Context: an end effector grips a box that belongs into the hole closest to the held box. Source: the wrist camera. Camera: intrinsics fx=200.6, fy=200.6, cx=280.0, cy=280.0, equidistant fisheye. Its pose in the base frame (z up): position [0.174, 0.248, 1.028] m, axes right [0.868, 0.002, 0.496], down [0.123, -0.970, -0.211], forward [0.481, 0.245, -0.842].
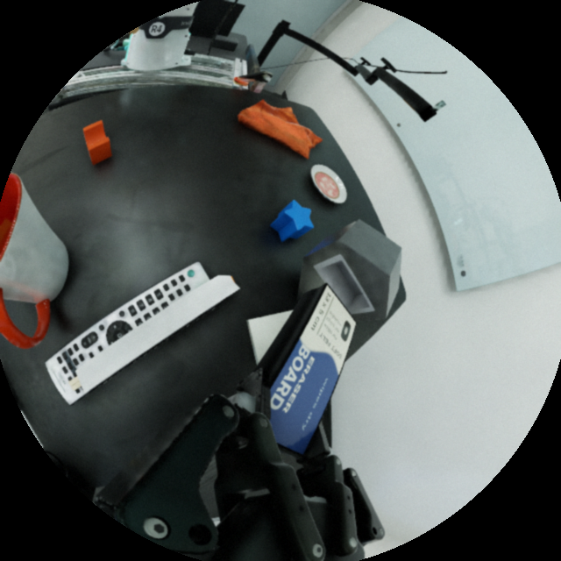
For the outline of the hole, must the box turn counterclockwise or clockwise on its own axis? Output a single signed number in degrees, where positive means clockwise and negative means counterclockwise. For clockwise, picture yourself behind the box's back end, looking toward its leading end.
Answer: 0

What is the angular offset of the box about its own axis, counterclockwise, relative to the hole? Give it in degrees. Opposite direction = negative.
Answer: 0

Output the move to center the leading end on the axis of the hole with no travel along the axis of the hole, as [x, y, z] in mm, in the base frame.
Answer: [-2.8, 2.9, 5.1]

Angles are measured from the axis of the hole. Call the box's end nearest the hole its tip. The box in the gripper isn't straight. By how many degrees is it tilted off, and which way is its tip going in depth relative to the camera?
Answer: 10°, tip away from the camera

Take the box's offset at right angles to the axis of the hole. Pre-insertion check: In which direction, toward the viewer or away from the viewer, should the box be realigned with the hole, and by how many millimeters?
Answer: Toward the viewer, 6 mm

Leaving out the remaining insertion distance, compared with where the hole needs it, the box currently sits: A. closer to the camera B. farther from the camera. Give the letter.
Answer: B

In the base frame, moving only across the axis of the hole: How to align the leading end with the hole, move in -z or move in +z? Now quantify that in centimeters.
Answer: +z, 0.5 cm

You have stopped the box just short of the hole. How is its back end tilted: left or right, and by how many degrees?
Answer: Right, 10°

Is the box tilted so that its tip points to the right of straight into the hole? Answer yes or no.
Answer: no

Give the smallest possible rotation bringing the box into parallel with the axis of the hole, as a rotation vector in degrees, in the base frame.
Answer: [9, -10, -4]

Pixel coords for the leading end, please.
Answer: (331, 307)

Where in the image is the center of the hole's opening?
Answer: (344, 288)

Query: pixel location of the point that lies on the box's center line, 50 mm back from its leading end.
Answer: (311, 350)

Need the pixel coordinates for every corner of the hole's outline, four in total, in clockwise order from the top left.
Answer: (318, 269), (341, 260), (370, 307), (346, 310)

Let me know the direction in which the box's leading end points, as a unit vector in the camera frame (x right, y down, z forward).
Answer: [0.45, -0.57, 0.69]

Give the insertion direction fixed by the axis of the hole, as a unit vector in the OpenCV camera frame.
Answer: [0.63, -0.58, 0.52]

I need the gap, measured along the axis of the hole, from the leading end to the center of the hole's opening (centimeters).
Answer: 2.4 cm

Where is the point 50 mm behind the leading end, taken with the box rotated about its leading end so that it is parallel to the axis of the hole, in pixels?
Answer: (299, 347)

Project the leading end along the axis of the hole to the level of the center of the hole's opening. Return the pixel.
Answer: (342, 292)
